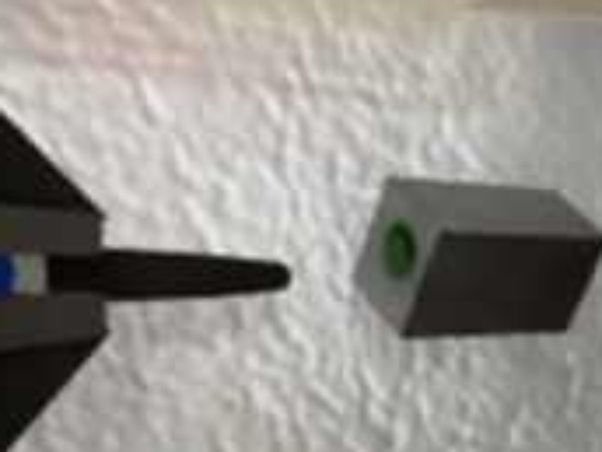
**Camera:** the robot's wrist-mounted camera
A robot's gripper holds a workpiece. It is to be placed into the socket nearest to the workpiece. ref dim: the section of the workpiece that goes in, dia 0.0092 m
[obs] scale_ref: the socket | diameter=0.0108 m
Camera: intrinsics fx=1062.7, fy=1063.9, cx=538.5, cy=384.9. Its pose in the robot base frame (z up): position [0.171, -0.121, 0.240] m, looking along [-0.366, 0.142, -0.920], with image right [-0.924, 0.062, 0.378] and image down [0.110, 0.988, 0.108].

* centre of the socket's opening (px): [398, 251]
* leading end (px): [287, 276]
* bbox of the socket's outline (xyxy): [383, 223, 415, 278]
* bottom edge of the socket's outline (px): [398, 279]
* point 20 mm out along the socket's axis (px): [308, 249]
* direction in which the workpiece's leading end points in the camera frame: [0.76, -0.06, 0.64]
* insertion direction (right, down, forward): [0.73, -0.06, 0.68]
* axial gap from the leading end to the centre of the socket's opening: 24.3 mm
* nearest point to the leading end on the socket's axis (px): [287, 248]
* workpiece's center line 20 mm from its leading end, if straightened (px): [180, 276]
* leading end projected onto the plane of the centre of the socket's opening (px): [398, 277]

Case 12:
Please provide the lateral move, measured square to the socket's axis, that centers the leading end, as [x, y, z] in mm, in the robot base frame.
[-0.4, -5.0, 0.1]

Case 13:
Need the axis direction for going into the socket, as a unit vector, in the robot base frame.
[-0.93, 0.08, -0.35]

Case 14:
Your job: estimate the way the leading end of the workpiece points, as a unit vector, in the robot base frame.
[-0.95, 0.08, -0.31]

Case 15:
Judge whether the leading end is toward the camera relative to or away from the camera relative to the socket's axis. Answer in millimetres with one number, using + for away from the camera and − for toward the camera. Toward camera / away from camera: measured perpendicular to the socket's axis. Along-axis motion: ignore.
0.1

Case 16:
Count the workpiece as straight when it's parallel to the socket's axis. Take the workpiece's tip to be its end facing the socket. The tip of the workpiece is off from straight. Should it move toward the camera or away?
away

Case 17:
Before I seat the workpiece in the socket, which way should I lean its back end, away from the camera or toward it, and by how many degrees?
Toward the camera, by 3 degrees.

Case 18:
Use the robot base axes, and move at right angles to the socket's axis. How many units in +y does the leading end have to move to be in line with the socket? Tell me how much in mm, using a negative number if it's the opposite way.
-5.0
